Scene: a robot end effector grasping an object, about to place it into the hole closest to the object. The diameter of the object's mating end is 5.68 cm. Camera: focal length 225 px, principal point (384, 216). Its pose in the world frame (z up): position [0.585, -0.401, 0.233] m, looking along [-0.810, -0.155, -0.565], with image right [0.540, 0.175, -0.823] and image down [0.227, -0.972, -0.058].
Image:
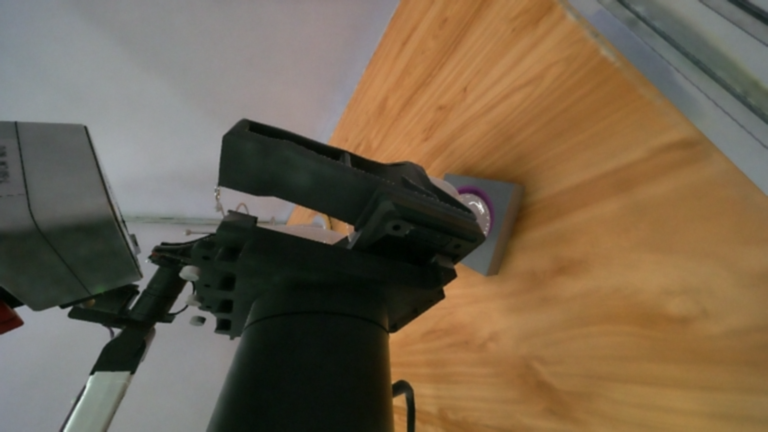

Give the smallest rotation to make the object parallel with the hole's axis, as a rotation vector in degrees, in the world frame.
[3, 3, 0]

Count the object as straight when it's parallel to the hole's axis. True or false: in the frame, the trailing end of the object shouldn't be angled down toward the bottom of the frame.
False

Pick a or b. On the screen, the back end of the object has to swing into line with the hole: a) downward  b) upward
a

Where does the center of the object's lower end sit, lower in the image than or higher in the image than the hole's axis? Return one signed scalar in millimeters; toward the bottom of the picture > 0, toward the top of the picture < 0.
6

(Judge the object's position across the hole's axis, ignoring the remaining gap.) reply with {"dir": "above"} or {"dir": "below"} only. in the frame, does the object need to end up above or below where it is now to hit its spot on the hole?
{"dir": "above"}

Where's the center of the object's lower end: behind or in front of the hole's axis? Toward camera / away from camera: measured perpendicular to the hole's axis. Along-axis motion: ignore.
In front

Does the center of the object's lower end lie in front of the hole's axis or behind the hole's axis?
In front

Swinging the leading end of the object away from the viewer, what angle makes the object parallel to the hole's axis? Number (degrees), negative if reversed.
2

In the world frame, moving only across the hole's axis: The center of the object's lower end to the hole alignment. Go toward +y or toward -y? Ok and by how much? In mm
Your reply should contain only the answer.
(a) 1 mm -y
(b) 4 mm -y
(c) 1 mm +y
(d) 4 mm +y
d

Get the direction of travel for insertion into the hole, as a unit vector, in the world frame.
[0.00, 0.00, -1.00]
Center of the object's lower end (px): (464, 222)
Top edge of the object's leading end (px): (468, 194)
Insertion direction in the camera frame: [0.82, 0.06, 0.56]
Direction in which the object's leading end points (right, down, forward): [0.84, 0.11, 0.54]
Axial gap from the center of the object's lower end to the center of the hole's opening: 15 mm
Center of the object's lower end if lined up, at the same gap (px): (455, 215)
